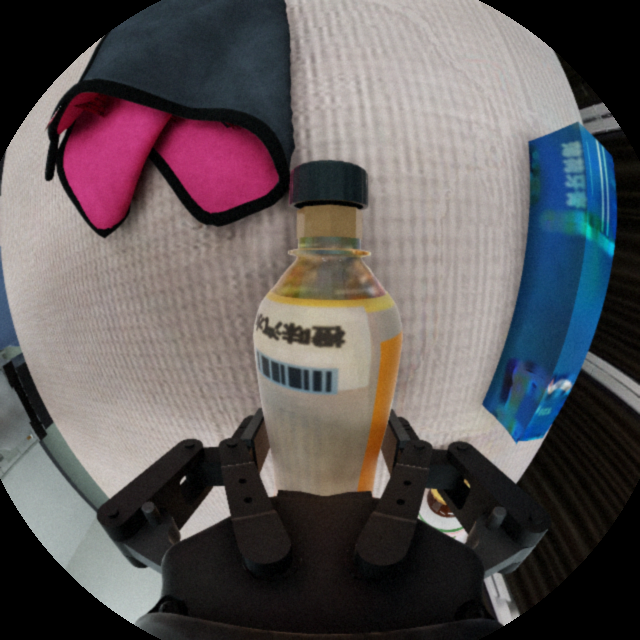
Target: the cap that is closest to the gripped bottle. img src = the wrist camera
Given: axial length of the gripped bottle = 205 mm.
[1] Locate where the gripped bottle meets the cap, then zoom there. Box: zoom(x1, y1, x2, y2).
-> zoom(180, 160, 430, 410)
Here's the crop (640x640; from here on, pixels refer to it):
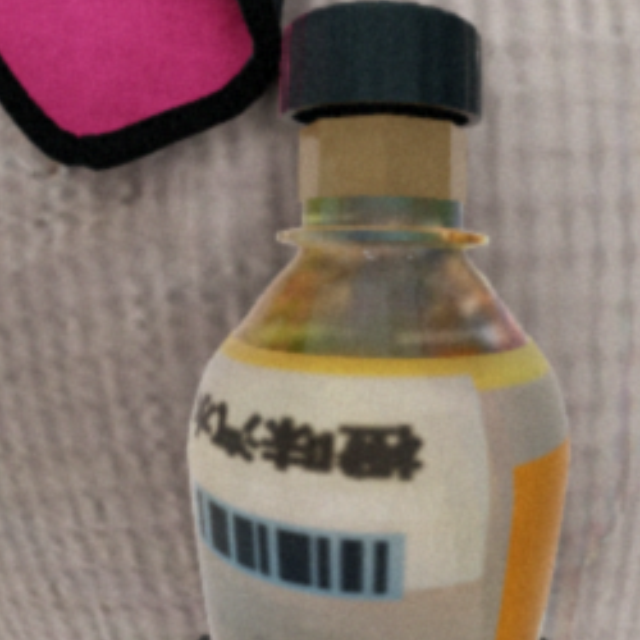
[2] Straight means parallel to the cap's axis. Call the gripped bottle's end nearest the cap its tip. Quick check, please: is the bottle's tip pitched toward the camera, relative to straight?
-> No
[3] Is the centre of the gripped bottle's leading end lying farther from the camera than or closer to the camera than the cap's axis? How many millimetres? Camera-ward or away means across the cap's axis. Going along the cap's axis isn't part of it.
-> Hard to tell from this view: probably between 9.0 mm closer and 2.0 mm farther. I'd look again from closer, or from another side.
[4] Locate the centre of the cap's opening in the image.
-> (381, 118)
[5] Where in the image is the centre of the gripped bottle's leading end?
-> (383, 130)
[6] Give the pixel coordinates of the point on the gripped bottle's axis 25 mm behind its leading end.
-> (381, 286)
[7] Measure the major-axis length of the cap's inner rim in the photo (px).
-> 177
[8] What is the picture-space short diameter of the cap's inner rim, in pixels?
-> 27
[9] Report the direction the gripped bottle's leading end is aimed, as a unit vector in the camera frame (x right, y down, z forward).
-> [0.01, -0.96, -0.26]
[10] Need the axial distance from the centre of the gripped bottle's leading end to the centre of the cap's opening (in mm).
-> 1.9
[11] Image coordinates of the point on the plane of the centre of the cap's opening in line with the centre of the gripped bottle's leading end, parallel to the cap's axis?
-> (383, 118)
